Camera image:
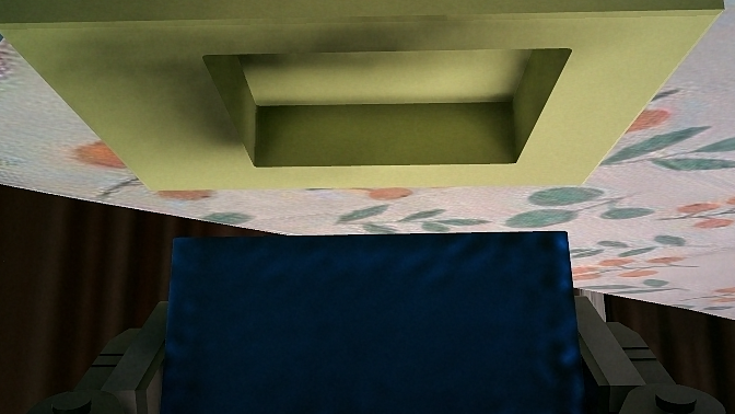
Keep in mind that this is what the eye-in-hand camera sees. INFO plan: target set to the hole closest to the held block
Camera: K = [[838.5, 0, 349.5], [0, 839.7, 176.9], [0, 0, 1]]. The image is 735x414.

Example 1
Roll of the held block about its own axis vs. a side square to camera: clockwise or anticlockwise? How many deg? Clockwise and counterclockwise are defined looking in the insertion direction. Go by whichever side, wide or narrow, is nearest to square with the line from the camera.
1 degree anticlockwise
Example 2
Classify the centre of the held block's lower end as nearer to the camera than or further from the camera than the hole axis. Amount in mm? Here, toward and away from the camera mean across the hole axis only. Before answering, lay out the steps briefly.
Leading end at (371, 286), hole at (385, 118)
Gap along the axis ≈ 35.8 mm
Pushed straight in, it lands at (369, 113)
Its miss has a component of 5.3 px nearer to the camera
Scale that way ≈ 1.74 px/mm
Offset = 5.3 / 1.74 = 3.0 mm
=> 3.0 mm nearer
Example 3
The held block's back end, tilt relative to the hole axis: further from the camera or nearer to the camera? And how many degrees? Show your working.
If it were straight, the held block would be seen about 80° from end-on
It's seen about 75° from end-on
Its back end leans 80 - 75 = 5° nearer to the camera, so its leading end points further from the camera
=> 5 degrees nearer
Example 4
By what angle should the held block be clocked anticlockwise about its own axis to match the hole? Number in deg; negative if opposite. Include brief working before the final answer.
Across its leading end, its midline runs from (209, 288) to (535, 283)
Matched to the hole, that would run from (209, 288) to (535, 283)
So it's rolled about 0°
=> 0
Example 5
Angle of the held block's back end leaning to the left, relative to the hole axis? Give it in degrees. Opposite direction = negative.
0
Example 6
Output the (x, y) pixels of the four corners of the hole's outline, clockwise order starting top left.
(200, 54), (573, 48), (516, 163), (254, 167)
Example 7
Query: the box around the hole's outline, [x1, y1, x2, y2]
[200, 48, 573, 167]
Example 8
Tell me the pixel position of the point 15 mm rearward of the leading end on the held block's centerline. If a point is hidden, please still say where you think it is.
(372, 364)
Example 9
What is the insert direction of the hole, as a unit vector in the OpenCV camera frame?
[0.00, -0.96, 0.29]
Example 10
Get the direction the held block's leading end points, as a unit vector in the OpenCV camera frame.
[-0.01, -0.92, 0.38]
